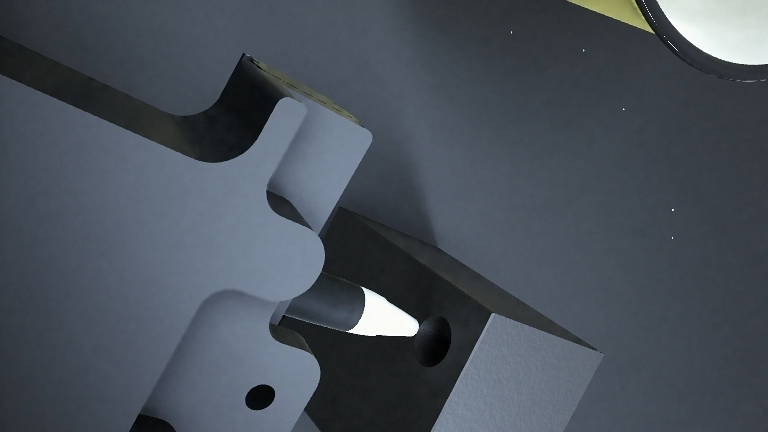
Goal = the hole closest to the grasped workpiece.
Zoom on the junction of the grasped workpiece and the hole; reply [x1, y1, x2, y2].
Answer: [280, 210, 490, 420]
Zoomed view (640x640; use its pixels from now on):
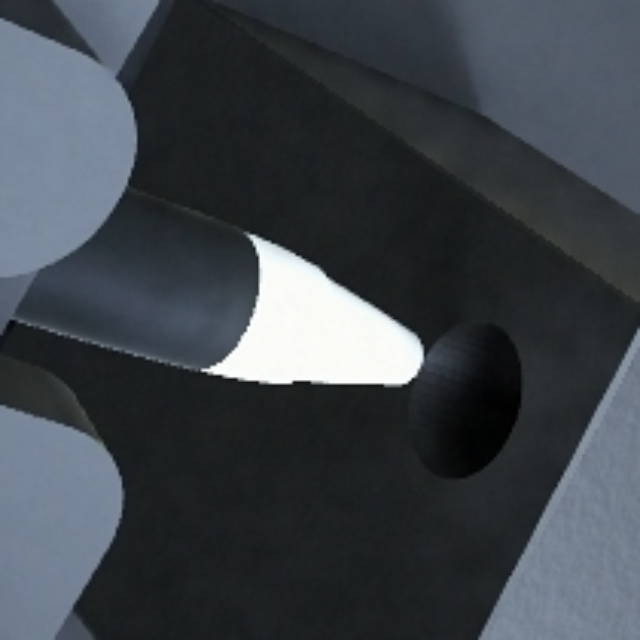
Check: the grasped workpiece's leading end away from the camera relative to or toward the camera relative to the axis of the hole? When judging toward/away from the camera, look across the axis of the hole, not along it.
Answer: away
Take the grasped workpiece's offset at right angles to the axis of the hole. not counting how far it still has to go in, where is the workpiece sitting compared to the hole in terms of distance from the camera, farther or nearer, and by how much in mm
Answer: farther, 4 mm
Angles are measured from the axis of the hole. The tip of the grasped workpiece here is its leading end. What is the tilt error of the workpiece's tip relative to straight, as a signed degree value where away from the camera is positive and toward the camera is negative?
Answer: -2°
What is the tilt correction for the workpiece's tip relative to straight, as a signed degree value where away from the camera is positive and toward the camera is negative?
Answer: +2°
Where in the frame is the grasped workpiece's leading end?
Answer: [407, 359]
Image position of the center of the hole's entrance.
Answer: [464, 399]
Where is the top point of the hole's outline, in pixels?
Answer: [488, 321]
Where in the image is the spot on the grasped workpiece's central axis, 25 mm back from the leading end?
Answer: [139, 274]
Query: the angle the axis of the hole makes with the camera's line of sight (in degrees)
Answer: 48°
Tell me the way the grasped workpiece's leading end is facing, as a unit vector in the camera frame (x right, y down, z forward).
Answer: [0.77, 0.32, 0.56]
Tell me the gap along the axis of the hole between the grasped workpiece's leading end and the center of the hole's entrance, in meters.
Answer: 0.003 m
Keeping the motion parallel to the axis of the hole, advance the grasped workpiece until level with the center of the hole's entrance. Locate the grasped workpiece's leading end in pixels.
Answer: [435, 368]
